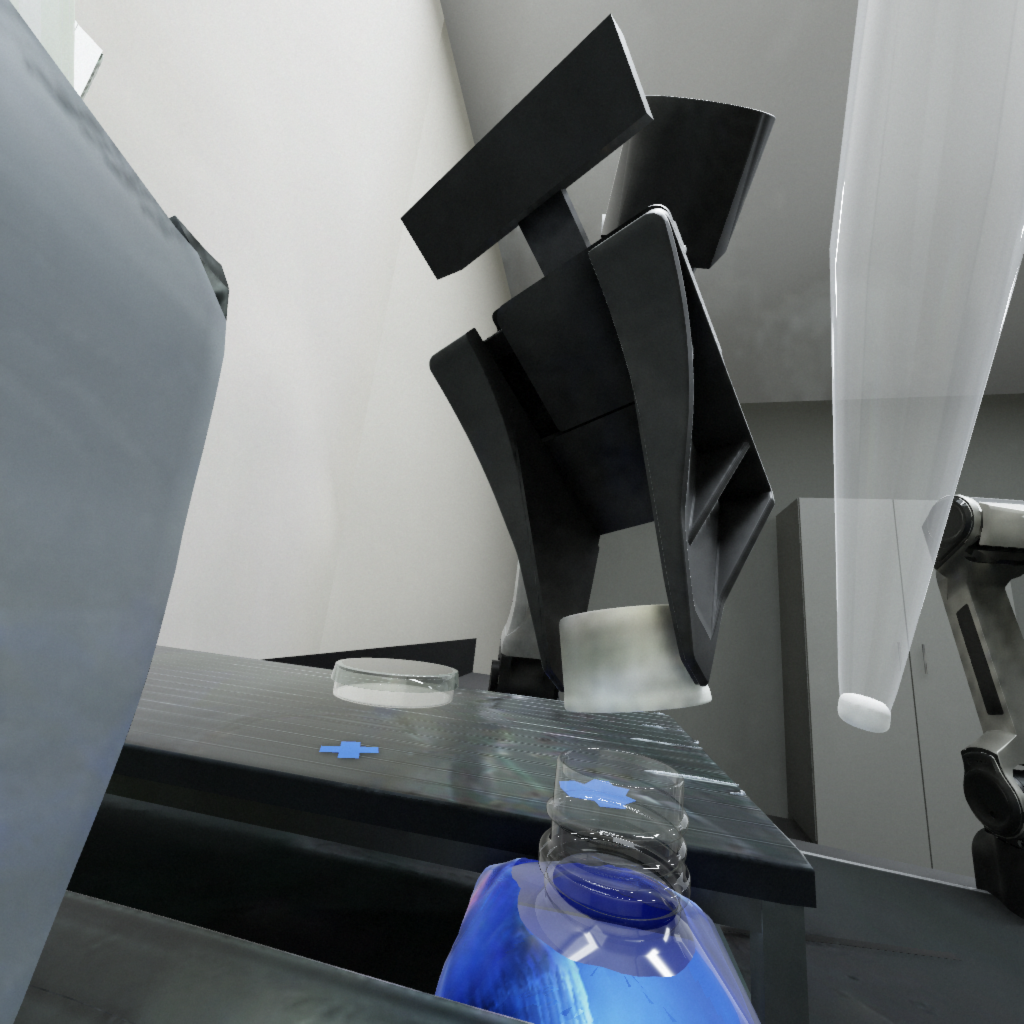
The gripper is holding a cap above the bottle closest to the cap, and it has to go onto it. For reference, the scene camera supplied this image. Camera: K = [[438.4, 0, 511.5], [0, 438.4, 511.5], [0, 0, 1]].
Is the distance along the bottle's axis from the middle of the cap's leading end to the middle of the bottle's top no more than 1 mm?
No
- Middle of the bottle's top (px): [618, 764]
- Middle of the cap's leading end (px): [636, 704]
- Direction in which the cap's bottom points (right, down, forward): [0.08, 0.94, -0.34]
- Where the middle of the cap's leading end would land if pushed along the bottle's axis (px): [633, 765]
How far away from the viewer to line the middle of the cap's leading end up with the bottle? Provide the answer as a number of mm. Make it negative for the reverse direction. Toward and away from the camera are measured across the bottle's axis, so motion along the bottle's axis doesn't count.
-1.4
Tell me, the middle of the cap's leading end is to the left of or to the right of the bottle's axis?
Right
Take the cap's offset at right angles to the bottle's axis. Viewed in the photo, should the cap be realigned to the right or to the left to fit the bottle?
Left
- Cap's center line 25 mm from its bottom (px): [621, 615]
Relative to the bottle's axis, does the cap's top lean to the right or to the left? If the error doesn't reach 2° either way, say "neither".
Left
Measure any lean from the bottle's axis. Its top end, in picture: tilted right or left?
left
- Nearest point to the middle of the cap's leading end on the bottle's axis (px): [621, 702]
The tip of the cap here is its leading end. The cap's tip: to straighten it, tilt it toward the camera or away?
Away, by 3°.
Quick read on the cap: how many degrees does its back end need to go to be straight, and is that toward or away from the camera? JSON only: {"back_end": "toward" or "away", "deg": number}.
{"back_end": "toward", "deg": 3}
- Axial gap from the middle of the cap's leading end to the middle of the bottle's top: 16.0 mm
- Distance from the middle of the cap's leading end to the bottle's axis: 4.3 mm
